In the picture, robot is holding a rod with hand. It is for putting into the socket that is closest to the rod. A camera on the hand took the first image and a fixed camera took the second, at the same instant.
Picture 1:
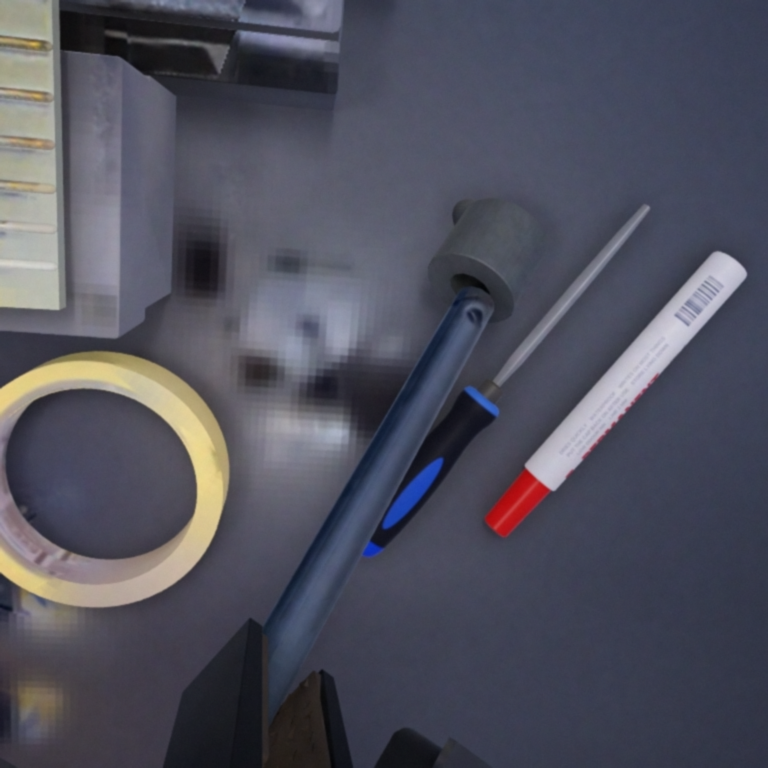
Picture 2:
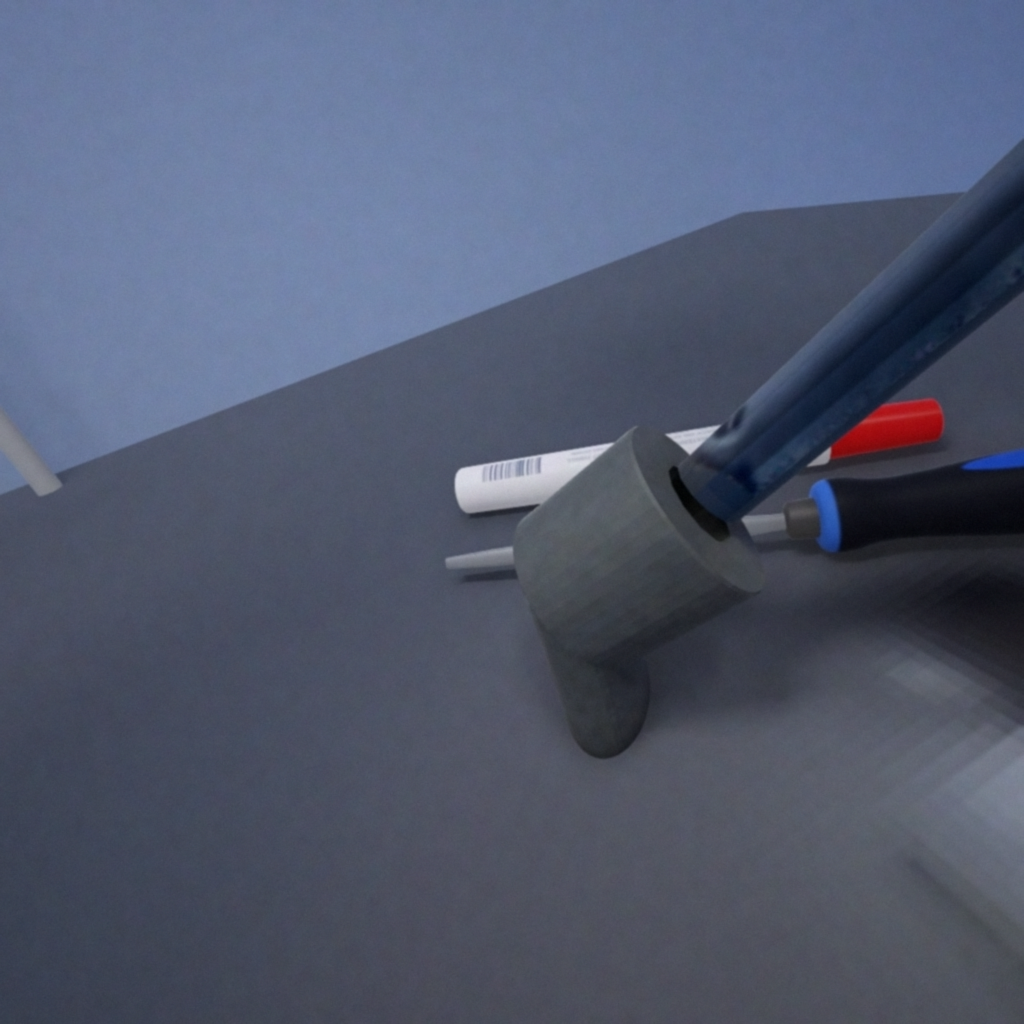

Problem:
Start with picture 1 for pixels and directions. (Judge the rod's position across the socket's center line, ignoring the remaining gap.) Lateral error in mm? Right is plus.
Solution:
4 mm
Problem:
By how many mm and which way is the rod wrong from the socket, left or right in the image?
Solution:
4 mm right
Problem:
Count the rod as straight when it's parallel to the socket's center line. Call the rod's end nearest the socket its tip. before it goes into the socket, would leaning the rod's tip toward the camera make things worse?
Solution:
no
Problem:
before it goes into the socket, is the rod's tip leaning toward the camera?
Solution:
no
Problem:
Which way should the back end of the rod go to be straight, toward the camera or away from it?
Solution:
Away from the camera, by 7°.
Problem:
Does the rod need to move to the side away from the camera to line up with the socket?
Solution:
No
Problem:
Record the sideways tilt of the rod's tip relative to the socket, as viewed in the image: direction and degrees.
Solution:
Left, 2°
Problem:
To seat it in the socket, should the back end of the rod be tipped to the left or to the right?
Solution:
left
